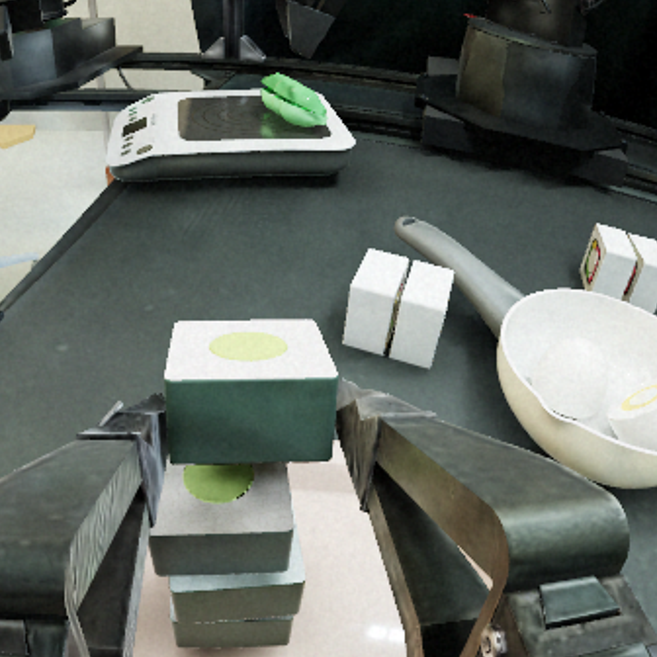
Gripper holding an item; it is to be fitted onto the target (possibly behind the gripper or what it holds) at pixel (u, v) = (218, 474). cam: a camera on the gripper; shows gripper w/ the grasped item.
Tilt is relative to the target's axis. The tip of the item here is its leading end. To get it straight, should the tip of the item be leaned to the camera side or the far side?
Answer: Lean it 18° to the far side.

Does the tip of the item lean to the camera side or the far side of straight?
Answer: It leans to the camera side, by 18°.

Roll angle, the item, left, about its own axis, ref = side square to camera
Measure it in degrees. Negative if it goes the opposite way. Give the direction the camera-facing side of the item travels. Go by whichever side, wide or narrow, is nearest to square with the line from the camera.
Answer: -3

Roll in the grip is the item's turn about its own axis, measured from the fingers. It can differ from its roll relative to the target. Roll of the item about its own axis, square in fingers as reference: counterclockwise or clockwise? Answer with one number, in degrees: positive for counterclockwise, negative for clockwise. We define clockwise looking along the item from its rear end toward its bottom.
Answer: -1

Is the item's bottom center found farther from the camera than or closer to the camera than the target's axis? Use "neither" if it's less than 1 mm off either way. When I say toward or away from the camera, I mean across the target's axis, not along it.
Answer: farther

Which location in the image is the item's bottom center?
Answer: (248, 425)

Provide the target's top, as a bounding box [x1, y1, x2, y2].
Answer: [143, 420, 296, 535]

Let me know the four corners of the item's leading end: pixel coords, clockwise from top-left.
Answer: (178, 394), (311, 392), (333, 463), (168, 467)

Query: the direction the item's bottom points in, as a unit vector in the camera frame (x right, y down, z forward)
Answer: [0.00, 0.90, 0.43]

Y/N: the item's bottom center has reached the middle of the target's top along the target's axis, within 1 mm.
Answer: no

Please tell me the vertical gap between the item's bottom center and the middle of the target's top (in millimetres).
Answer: 15

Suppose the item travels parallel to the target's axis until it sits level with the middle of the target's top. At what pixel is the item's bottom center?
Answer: (247, 463)
